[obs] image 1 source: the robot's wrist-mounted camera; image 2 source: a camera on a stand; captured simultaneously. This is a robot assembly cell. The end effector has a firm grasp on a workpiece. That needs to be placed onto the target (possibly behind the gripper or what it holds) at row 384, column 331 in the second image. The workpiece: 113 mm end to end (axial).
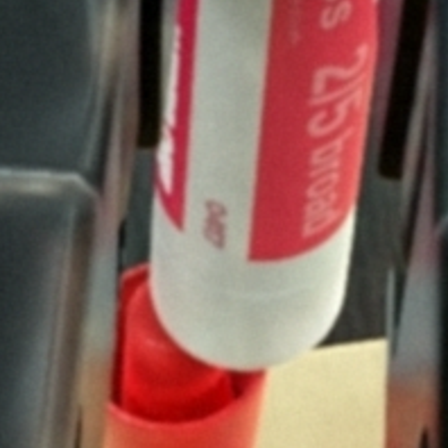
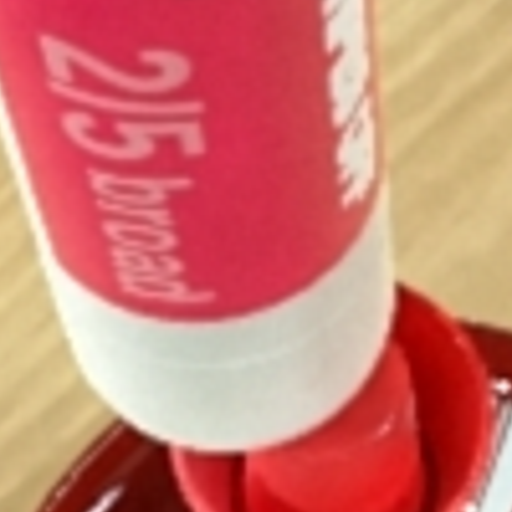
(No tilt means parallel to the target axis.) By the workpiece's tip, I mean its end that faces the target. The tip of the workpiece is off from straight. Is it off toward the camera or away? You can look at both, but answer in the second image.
toward
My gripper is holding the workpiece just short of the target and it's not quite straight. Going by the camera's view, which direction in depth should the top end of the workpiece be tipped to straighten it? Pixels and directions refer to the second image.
Toward the camera
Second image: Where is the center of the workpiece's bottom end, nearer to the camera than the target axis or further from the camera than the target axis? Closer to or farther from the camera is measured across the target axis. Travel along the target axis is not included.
Further
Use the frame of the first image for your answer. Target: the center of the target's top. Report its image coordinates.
(173, 309)
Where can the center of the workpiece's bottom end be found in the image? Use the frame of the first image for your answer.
(246, 289)
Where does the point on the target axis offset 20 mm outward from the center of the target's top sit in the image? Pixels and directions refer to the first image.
(168, 177)
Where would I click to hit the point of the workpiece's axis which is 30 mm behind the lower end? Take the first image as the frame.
(265, 87)
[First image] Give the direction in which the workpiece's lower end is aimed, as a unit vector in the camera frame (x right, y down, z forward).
[-0.10, 0.71, 0.69]
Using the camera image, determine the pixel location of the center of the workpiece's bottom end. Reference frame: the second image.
(231, 304)
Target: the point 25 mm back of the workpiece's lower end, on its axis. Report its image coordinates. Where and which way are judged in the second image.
(187, 80)
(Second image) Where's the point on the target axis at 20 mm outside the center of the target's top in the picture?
(321, 243)
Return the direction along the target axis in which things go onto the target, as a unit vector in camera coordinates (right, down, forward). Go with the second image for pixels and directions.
[0.02, 0.43, 0.90]
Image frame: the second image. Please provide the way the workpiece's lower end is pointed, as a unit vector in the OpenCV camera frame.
[0.04, 0.48, 0.88]
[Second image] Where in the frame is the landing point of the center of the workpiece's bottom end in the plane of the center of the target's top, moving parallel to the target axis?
(233, 314)
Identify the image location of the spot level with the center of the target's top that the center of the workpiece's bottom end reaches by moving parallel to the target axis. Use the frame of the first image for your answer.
(246, 298)
